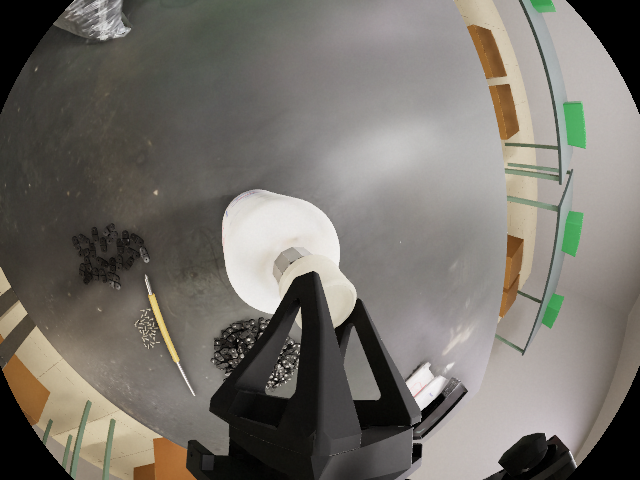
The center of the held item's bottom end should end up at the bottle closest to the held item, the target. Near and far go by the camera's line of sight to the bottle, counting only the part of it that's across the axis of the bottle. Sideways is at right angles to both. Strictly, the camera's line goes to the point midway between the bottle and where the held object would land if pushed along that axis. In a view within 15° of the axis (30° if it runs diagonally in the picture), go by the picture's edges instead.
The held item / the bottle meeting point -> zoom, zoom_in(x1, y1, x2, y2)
zoom_in(260, 230, 360, 330)
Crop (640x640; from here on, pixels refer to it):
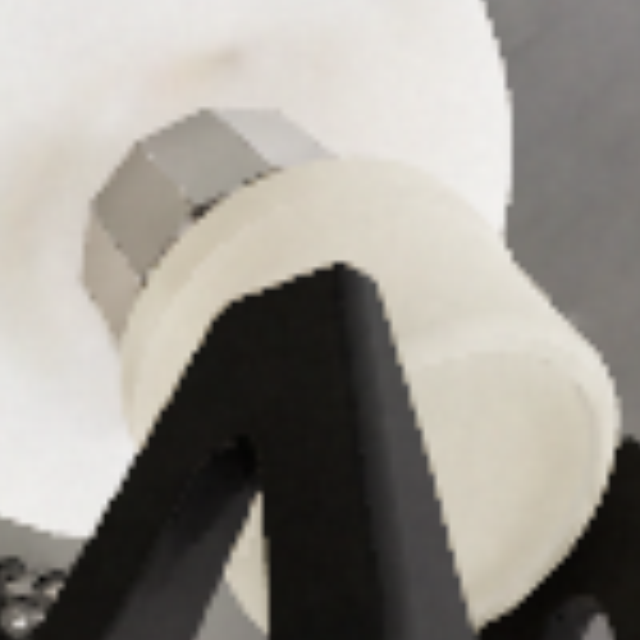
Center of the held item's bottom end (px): (315, 343)
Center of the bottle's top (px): (289, 322)
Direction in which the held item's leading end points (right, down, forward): [-0.43, -0.40, 0.81]
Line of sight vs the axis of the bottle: 32 degrees
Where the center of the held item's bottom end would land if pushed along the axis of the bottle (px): (292, 318)
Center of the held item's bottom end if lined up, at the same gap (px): (311, 347)
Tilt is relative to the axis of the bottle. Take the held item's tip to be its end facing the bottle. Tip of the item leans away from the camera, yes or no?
No
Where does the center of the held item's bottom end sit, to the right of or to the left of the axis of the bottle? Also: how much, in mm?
0 mm
